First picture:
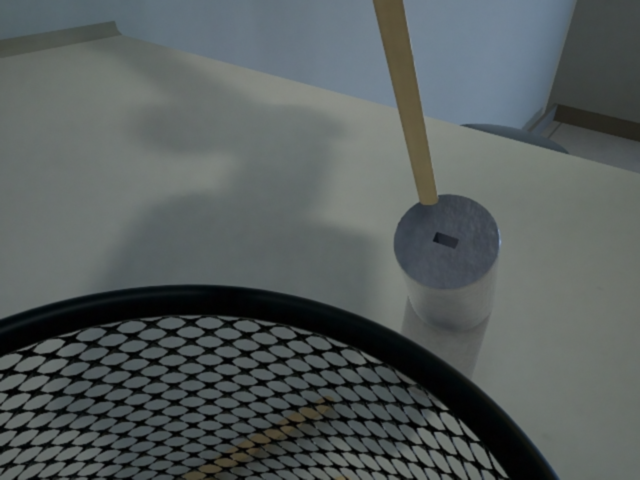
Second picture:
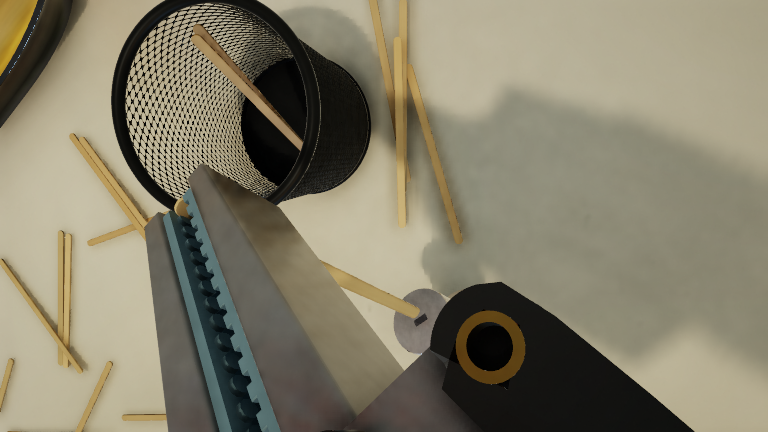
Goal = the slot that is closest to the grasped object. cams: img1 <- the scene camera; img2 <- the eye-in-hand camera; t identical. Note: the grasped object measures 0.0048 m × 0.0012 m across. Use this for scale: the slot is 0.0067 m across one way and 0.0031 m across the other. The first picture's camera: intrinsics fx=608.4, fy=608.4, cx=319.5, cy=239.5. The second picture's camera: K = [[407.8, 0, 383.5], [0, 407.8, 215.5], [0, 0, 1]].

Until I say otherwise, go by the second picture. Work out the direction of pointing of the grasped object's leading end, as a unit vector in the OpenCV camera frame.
[0.52, 0.39, 0.76]

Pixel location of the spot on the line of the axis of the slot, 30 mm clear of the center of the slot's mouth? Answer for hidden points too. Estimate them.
(383, 304)

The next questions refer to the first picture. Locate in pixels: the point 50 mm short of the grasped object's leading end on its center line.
(404, 80)

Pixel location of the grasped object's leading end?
(429, 203)

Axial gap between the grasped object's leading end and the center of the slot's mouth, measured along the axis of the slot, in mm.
13.7 mm

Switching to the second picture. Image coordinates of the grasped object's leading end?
(417, 313)

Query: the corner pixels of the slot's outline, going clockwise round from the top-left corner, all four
(413, 321), (425, 313), (427, 319), (416, 327)

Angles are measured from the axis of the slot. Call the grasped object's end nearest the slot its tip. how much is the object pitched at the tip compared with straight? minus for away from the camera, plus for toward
-2°

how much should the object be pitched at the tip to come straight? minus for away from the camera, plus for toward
+2°

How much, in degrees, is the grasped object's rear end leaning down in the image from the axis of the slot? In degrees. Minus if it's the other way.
-1

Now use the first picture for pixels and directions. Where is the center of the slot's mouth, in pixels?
(445, 240)

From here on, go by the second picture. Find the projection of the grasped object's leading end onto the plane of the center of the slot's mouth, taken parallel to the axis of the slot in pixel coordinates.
(432, 320)

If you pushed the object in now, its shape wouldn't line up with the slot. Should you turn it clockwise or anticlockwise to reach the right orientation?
Turn it clockwise.

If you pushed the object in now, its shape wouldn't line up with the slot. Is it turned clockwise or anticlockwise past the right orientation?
It's turned anticlockwise past it.

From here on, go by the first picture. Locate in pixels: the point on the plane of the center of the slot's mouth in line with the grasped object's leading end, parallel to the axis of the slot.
(433, 224)

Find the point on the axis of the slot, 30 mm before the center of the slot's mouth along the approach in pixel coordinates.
(439, 190)

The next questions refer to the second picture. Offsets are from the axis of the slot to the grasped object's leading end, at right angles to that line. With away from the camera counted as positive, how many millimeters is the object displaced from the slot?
-5.8 mm

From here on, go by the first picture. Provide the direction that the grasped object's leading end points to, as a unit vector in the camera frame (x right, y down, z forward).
[0.25, 0.42, 0.87]

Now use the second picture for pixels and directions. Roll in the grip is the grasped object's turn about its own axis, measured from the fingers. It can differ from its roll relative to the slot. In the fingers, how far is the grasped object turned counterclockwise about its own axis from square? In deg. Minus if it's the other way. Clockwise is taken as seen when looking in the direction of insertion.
14

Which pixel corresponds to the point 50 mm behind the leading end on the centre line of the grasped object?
(346, 280)

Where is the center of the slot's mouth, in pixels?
(420, 320)

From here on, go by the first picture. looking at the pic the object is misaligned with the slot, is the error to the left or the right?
to the left

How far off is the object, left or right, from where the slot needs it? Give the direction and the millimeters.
2.8 mm left

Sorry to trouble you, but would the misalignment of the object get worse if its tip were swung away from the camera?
No

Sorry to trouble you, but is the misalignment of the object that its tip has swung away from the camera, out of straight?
No
